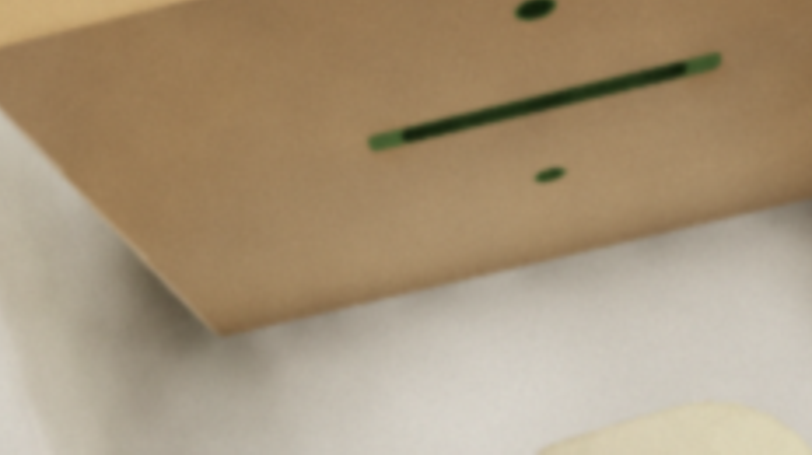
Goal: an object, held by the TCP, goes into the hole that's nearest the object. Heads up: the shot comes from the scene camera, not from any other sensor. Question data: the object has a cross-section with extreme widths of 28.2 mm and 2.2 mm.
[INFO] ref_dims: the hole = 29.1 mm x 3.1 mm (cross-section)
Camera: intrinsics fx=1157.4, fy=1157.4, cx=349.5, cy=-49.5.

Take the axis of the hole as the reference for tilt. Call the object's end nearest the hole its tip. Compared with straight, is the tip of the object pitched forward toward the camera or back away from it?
The tip is pitched back away from the camera.
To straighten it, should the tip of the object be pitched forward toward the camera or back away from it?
The tip should be pitched forward toward the camera.
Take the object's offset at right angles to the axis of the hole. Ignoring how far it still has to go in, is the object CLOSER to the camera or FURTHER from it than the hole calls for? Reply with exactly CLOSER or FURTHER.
CLOSER
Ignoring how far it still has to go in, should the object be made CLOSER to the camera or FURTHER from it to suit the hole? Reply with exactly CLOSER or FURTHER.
FURTHER
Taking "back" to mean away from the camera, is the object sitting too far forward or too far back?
too far forward
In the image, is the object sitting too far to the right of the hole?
No
